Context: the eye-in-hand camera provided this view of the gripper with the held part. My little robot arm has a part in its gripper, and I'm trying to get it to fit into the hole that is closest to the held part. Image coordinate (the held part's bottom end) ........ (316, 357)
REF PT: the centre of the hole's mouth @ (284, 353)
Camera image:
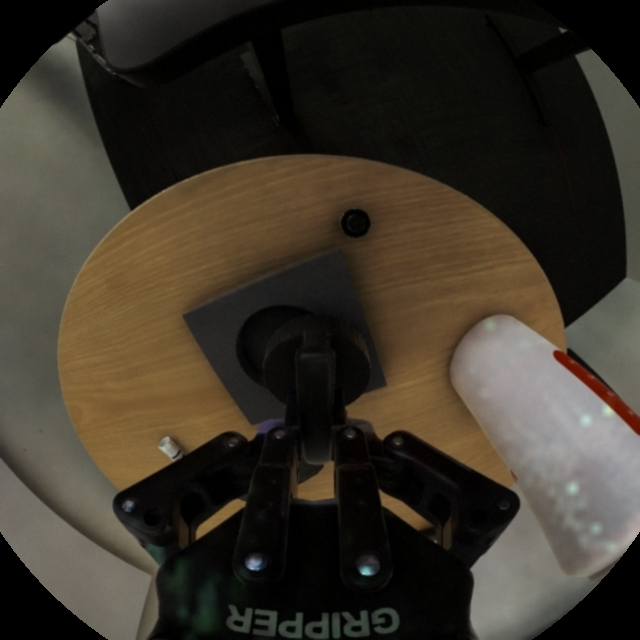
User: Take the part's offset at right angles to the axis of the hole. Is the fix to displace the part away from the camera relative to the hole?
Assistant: Yes
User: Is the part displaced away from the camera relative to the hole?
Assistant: No
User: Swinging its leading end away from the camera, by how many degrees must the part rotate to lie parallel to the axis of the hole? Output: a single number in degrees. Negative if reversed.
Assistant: 8
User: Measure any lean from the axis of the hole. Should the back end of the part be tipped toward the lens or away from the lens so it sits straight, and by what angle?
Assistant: Toward the lens, 8°
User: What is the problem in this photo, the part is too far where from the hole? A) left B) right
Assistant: B
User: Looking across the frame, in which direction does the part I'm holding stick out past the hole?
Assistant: To the right.
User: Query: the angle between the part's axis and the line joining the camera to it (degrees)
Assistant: 38°
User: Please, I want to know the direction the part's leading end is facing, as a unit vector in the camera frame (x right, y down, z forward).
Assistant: [-0.01, -0.50, 0.86]
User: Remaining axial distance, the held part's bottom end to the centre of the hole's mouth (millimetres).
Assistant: 7.7 mm
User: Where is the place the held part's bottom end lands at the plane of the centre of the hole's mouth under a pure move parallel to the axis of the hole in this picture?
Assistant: (316, 351)
